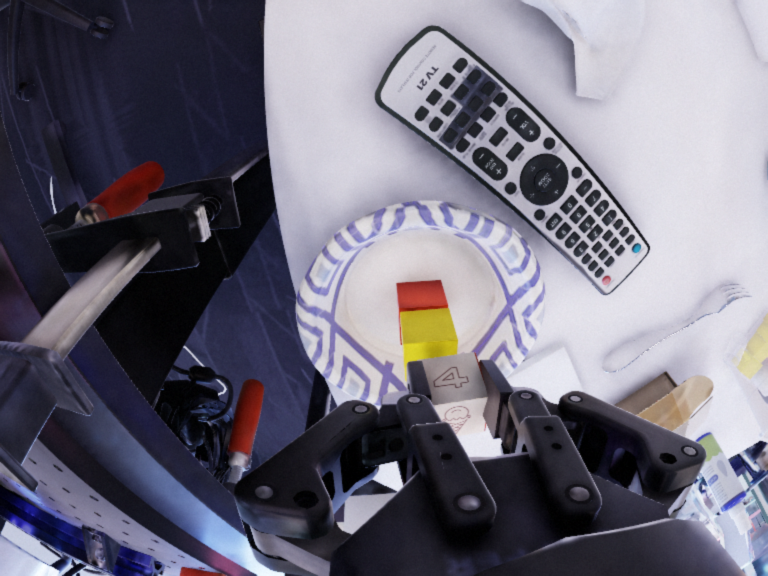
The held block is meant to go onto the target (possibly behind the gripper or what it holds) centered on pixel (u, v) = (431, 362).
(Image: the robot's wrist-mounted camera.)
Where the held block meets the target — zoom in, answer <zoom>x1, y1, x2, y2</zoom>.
<zoom>370, 310, 520, 460</zoom>
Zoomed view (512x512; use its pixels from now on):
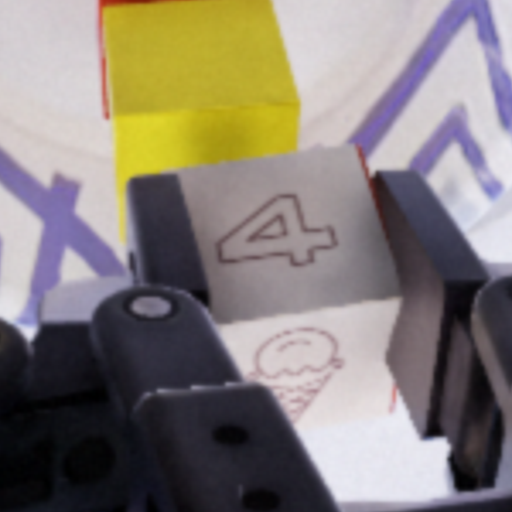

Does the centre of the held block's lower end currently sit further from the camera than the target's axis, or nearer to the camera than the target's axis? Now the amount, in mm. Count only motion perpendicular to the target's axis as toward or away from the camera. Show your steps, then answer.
Leading end at (259, 222), target at (208, 178)
Gap along the axis ≈ 14.9 mm
Pushed straight on, it lands at (245, 153)
Its miss has a component of 16.7 px nearer to the camera
Scale that way ≈ 4.47 px/mm
Offset = 16.7 / 4.47 = 3.7 mm
Final answer: 3.7 mm nearer

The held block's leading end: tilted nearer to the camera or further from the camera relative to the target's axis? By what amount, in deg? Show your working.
If it were straight, the held block would be seen about 48° from end-on
It's seen about 48° from end-on
Its tail end leans 48 - 48 = 0°
Final answer: 0°

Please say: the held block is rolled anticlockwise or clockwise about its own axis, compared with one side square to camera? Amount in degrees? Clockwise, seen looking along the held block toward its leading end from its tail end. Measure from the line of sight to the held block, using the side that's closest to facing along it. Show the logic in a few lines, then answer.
Across its leading end, its midline runs from (161, 235) to (356, 207)
Square to the camera, that would run from (162, 243) to (355, 198)
So it's rolled about 8° clockwise
Final answer: 8° clockwise

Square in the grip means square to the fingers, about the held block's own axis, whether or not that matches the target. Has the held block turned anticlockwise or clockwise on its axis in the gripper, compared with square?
anticlockwise
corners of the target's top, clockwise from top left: (112, 118), (302, 101), (294, 230), (121, 247)
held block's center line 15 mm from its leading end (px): (276, 298)
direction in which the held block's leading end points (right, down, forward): [-0.04, -0.55, 0.84]
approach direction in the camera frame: [-0.02, -0.54, 0.84]
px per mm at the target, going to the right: 6.3
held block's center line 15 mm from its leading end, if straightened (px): (275, 298)
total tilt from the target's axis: 1°
